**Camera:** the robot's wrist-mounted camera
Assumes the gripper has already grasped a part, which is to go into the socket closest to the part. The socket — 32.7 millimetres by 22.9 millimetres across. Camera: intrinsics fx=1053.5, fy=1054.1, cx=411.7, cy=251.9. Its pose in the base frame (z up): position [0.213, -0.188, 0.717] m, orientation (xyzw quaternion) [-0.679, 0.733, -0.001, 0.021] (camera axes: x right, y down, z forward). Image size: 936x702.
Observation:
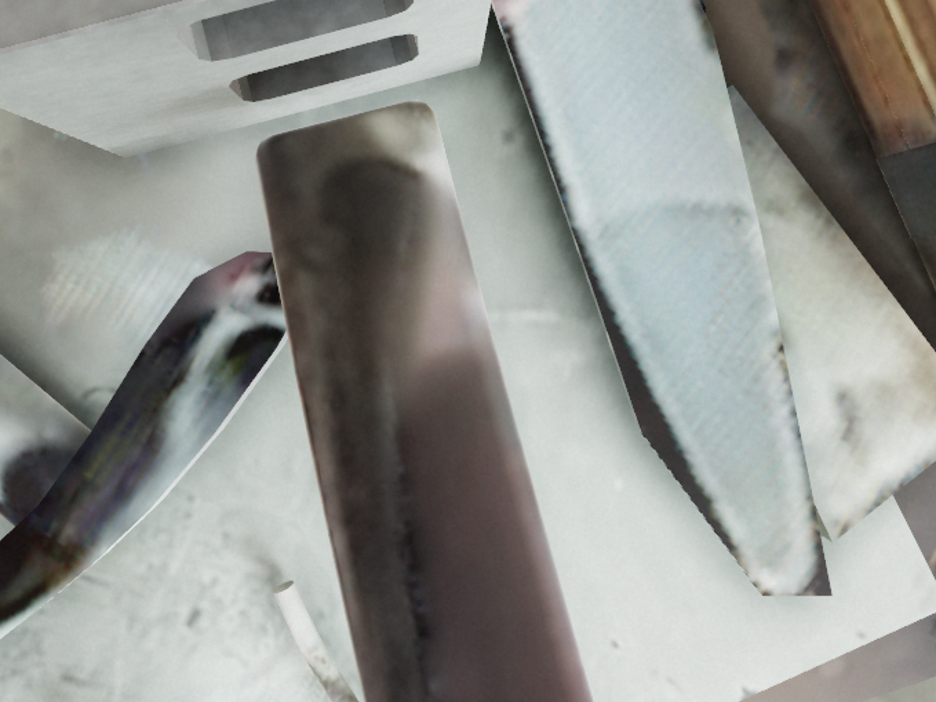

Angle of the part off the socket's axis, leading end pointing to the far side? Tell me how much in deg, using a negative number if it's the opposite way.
+17
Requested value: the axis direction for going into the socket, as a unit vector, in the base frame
[0.98, 0.18, 0.00]
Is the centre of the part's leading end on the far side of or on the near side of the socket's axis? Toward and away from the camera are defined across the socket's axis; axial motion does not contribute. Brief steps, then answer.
Leading end at [346, 139], socket at [327, 69]
Gap along the axis ≈ 12.9 mm
Pushed straight in, it lands at [327, 66]
Its miss has a component of 2.8 px to the near side
Scale that way ≈ 1.3 px/mm
Offset = 2.8 / 1.3 = 2.2 mm
Answer: near side
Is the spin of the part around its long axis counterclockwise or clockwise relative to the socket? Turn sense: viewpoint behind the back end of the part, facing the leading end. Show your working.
Across its leading end, its midline runs from [261, 160] to [430, 118]
Matched to the socket, that would run from [262, 162] to [430, 116]
So it's rolled about 3° clockwise
Answer: clockwise
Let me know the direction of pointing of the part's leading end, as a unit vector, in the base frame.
[0.94, 0.18, -0.29]
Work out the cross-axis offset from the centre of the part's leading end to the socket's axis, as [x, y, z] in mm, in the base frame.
[-0.1, 0.3, -2.1]
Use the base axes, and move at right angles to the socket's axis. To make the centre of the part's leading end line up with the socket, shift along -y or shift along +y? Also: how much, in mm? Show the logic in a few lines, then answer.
Move right ≈ -0.2 mm, along [0.18, -0.98, -0.06]
Move to the far side ≈ 2.1 mm, along [-0.01, 0.06, -1.00]
y: -0.2 × -0.98 + 2.1 × 0.06 = 0.3 mm
Answer: 0.3 mm +y
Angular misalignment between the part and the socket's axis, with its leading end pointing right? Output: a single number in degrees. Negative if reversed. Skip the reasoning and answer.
0
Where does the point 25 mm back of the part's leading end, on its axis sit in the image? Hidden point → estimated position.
[379, 274]
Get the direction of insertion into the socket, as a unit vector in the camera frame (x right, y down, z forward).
[-0.25, -0.97, 0.04]
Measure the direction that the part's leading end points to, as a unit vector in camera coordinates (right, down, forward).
[-0.24, -0.91, 0.33]
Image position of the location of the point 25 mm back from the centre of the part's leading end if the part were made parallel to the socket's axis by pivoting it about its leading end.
[382, 281]
